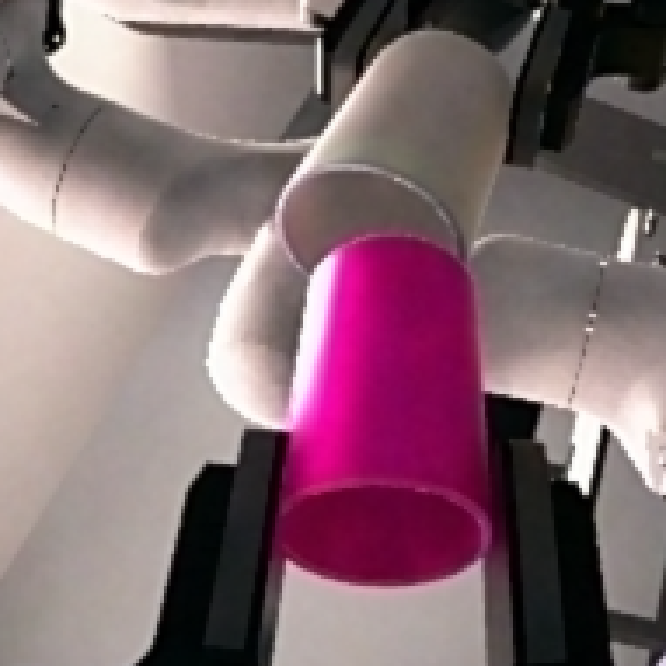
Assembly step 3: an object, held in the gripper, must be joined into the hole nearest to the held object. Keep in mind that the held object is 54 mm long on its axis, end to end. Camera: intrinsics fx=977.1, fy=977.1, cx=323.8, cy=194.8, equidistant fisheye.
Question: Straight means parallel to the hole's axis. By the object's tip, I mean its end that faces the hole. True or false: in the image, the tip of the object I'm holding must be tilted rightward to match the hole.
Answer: True
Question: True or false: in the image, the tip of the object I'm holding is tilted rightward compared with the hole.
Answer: False
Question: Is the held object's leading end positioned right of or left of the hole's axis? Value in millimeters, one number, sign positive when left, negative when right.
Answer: -7
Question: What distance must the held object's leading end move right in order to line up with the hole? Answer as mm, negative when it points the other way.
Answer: -7
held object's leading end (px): (393, 283)
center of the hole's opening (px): (369, 243)
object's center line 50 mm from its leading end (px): (384, 526)
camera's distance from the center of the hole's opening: 17.7 cm
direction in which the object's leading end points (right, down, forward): [0.07, -0.65, 0.75]
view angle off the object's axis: 46 degrees
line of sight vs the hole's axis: 46 degrees
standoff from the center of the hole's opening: 4 mm
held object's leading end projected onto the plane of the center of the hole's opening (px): (399, 269)
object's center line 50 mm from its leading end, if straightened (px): (296, 509)
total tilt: 15 degrees
